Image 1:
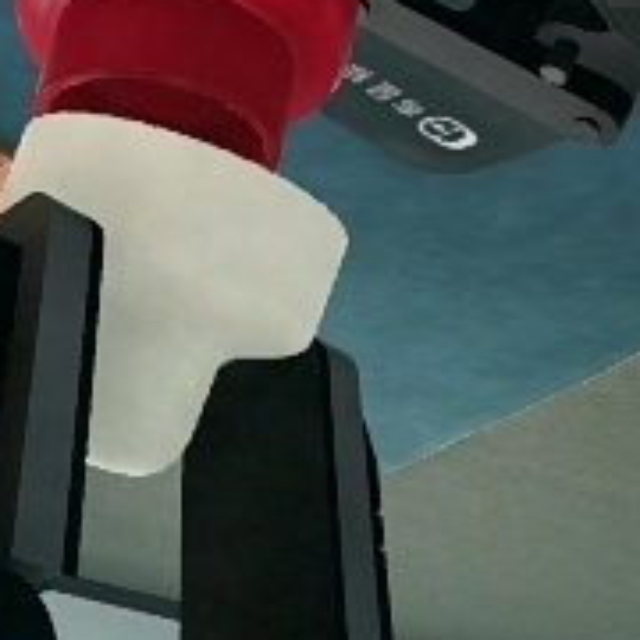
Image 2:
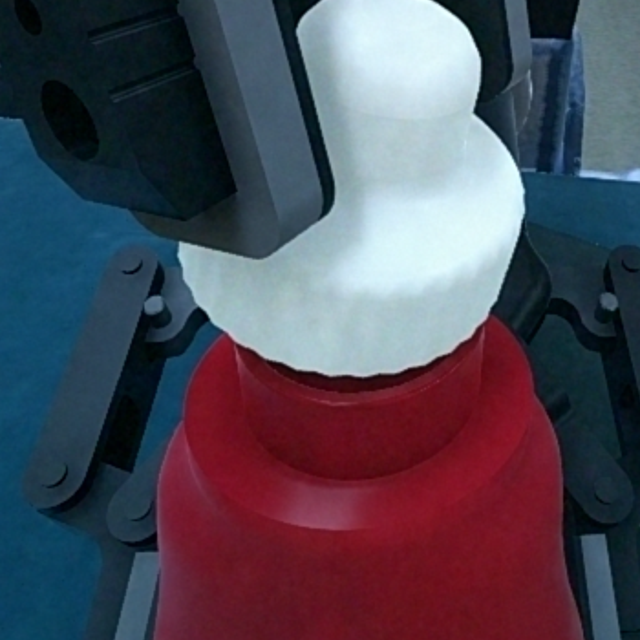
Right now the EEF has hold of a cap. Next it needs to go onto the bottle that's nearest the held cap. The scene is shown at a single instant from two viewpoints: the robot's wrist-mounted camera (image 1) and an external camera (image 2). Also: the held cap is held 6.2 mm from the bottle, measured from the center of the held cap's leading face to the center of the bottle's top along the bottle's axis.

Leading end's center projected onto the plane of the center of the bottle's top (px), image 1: (196, 141)
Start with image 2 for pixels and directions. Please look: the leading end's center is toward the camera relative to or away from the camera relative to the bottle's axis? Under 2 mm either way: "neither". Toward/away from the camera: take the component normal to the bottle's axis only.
Away
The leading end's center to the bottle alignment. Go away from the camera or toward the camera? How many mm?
Toward, 5 mm
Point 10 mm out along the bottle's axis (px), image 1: (138, 215)
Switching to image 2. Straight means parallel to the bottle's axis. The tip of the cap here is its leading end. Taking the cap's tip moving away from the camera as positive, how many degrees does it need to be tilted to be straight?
-9°
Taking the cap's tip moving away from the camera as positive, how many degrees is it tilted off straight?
9°
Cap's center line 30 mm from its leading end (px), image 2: (394, 28)
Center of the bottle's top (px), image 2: (362, 304)
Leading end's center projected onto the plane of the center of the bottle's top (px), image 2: (350, 279)
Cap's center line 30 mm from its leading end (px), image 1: (92, 442)
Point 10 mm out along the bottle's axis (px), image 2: (360, 238)
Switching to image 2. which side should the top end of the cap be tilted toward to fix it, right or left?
left
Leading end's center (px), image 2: (349, 240)
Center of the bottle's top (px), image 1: (156, 139)
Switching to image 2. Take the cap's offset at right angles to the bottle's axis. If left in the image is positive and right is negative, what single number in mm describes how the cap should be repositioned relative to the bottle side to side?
-1 mm
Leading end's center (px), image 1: (186, 187)
